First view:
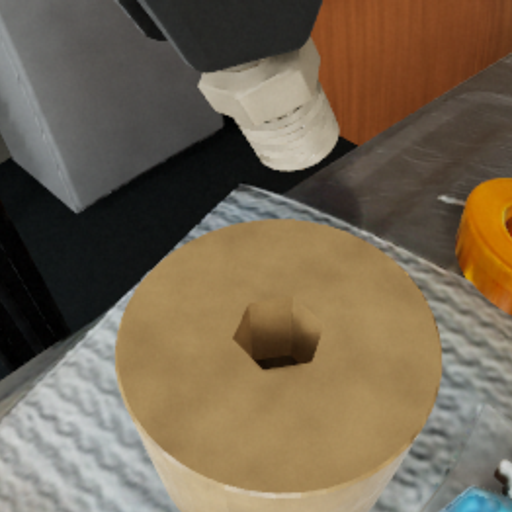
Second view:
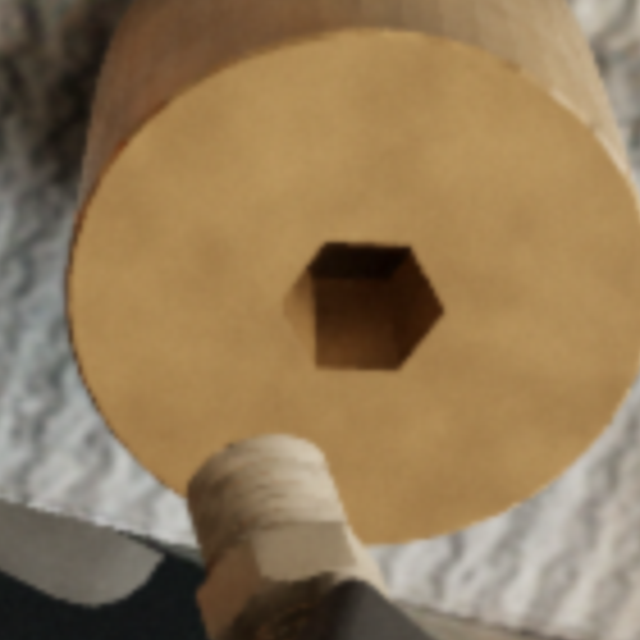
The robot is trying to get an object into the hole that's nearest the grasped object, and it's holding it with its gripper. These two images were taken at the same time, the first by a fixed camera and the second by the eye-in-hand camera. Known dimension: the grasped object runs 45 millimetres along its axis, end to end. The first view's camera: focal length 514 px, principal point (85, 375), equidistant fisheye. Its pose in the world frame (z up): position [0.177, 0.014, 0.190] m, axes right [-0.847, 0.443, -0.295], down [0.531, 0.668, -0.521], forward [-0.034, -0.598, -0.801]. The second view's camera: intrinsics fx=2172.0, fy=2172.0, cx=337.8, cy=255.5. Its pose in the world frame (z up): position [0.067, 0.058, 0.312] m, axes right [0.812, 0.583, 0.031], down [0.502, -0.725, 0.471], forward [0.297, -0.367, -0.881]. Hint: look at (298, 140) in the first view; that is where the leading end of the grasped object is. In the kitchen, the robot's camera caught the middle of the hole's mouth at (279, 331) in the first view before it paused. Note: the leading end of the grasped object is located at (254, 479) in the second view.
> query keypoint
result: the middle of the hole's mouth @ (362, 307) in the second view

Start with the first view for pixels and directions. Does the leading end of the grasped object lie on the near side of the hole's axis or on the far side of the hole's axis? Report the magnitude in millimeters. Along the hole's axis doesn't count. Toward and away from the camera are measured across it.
far side, 10.8 mm
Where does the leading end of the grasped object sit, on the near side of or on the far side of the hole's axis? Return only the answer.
far side
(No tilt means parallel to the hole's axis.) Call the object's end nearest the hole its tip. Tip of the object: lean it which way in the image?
Left
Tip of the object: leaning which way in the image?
Right
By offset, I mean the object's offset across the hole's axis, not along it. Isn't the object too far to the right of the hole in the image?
Yes
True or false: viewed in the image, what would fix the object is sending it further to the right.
False
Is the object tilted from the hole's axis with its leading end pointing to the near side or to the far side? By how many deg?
far side, 11 deg
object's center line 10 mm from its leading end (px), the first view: (272, 92)
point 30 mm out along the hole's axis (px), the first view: (276, 204)
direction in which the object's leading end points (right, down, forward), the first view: [0.62, 0.35, 0.71]
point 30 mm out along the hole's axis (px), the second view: (375, 465)
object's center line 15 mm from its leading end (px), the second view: (297, 608)
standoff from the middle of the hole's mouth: 33.9 mm
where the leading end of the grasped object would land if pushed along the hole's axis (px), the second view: (255, 298)
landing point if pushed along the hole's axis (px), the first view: (298, 287)
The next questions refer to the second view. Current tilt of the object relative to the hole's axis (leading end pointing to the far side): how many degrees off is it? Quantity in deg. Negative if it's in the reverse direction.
-17
